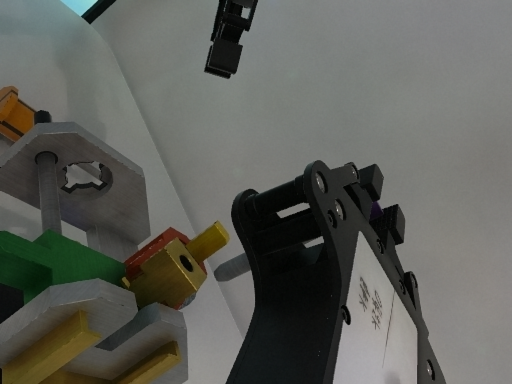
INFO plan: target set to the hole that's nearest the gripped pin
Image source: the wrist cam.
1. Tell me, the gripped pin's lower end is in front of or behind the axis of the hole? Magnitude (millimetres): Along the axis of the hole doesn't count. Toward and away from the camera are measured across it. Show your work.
Leading end at [216, 276], hole at [186, 263]
Gap along the axis ≈ 10.3 mm
Pushed straight in, it lands at [198, 289]
Its miss has a component of 5.4 px toward the viewer
Scale that way ≈ 0.92 px/mm
Offset = 5.4 / 0.92 = 5.9 mm
Answer: in front, 5.9 mm

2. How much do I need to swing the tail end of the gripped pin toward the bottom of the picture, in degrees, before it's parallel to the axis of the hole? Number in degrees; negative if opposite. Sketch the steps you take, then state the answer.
Leading end at [216, 276]
10 mm back along its center line: [235, 267]
If it were straight, that would be at [234, 264]
The difference has a component of 3.5 px toward the bottom of the picture
At about 2.32 px/mm, that's 3.5 / 2.32 = 1.5 mm
Its tail end leans asin(1.5 / 10) = 9° that way, so its leading end points toward the top of the picture
Answer: -9

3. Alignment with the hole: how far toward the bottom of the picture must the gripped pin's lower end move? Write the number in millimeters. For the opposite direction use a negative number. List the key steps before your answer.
Leading end at [216, 276], hole at [186, 263]
Gap along the axis ≈ 10.3 mm
Pushed straight in, it lands at [198, 289]
Its miss has a component of 28.0 px toward the bottom of the picture
Scale that way ≈ 2.24 px/mm
Offset = 28.0 / 2.24 = 12.5 mm
Answer: -12.5
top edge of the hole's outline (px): [181, 255]
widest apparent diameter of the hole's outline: 19 px
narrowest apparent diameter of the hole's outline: 8 px
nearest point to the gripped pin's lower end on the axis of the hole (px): [204, 250]
